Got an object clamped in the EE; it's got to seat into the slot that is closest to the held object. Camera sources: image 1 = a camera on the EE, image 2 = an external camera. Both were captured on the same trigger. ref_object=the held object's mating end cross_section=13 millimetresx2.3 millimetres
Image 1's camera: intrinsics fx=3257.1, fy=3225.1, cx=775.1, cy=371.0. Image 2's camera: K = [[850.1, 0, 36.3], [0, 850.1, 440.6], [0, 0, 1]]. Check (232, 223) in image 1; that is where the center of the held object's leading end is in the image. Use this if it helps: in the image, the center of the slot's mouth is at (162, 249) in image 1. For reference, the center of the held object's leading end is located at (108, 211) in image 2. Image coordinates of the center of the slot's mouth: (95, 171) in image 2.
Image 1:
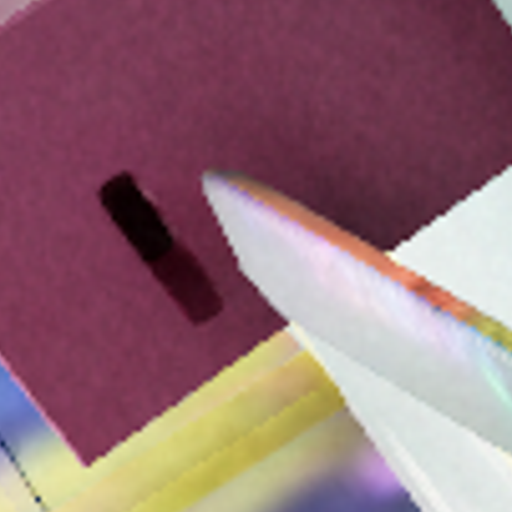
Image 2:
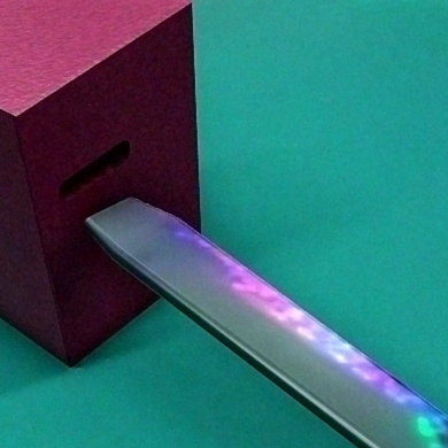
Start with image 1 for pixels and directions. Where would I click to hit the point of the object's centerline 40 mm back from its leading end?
(431, 342)
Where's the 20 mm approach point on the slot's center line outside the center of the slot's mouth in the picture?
(215, 313)
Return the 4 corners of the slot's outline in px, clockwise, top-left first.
(91, 191), (129, 165), (231, 304), (194, 330)
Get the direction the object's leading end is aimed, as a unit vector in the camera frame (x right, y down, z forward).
[-0.48, -0.24, 0.84]
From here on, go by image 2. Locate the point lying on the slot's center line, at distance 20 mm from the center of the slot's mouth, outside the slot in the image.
(196, 223)
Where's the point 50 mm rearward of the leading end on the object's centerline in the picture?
(379, 414)
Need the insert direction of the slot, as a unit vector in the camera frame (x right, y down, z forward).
[-0.64, -0.52, 0.56]
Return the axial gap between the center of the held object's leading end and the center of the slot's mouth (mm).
2.8 mm
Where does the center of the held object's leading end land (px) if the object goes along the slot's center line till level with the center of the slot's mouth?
(96, 204)
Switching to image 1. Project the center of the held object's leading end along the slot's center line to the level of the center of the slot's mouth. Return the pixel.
(225, 215)
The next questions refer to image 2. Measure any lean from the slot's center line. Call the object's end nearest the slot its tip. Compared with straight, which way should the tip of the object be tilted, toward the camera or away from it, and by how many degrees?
Away from the camera, 3°
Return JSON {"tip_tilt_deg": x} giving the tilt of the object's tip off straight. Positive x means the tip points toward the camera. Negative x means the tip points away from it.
{"tip_tilt_deg": 3}
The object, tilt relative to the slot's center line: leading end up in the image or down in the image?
Up
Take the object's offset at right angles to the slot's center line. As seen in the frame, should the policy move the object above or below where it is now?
Above
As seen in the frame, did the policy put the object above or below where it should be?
Below
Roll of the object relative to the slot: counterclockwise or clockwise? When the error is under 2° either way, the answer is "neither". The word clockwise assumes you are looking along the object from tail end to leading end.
Clockwise
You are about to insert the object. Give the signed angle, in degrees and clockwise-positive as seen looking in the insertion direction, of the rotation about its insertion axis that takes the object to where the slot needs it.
-9°
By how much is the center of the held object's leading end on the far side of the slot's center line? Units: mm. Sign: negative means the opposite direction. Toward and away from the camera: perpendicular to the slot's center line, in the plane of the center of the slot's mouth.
3.7
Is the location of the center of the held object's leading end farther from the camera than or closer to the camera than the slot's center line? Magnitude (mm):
Farther, 3.7 mm
